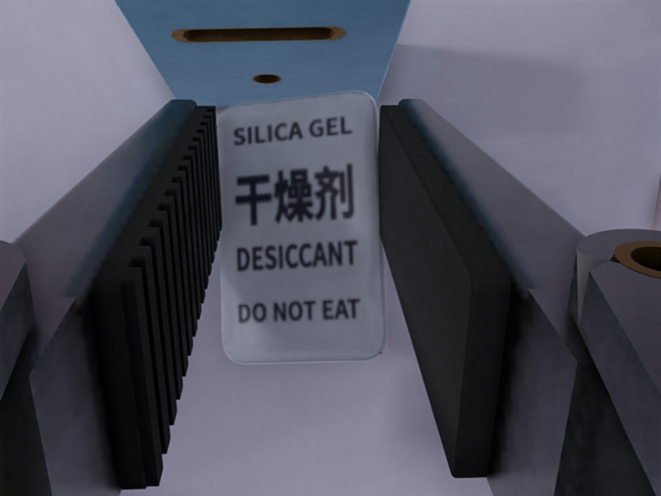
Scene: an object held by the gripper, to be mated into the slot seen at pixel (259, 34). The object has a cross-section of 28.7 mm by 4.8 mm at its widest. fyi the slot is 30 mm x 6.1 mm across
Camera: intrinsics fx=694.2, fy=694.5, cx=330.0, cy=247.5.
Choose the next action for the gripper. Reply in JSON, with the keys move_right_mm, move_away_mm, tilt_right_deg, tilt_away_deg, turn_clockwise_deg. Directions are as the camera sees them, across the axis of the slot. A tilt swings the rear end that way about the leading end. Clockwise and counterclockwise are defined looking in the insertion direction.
{"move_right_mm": -6.2, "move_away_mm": 16.3, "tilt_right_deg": 0, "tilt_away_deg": 1, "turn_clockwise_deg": 16}
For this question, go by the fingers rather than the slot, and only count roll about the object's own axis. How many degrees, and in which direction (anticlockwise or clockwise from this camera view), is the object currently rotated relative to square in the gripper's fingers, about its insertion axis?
16.8°, anticlockwise
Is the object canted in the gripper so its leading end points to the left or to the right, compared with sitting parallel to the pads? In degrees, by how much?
1.2° left
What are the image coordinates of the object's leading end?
[294, 96]
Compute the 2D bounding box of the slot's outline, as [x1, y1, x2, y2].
[182, 27, 335, 41]
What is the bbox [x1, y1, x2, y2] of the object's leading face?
[221, 85, 370, 107]
